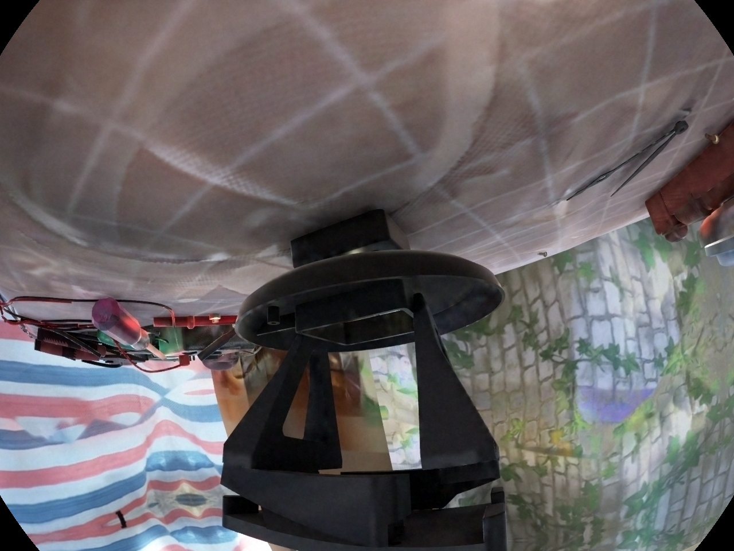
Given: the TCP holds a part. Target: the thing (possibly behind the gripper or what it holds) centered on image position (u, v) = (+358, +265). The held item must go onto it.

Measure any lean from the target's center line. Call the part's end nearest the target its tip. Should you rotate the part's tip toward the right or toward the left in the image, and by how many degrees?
Toward the left, 4°

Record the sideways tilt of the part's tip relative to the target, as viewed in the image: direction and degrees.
Right, 4°

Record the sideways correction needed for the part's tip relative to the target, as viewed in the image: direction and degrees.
Left, 4°

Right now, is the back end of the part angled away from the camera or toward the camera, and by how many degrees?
Toward the camera, 9 degrees

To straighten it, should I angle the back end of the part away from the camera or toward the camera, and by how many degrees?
Away from the camera, 9 degrees

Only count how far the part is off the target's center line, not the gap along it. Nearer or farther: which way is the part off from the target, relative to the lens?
Farther

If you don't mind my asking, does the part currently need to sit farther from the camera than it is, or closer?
closer

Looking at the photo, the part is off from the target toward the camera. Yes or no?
No
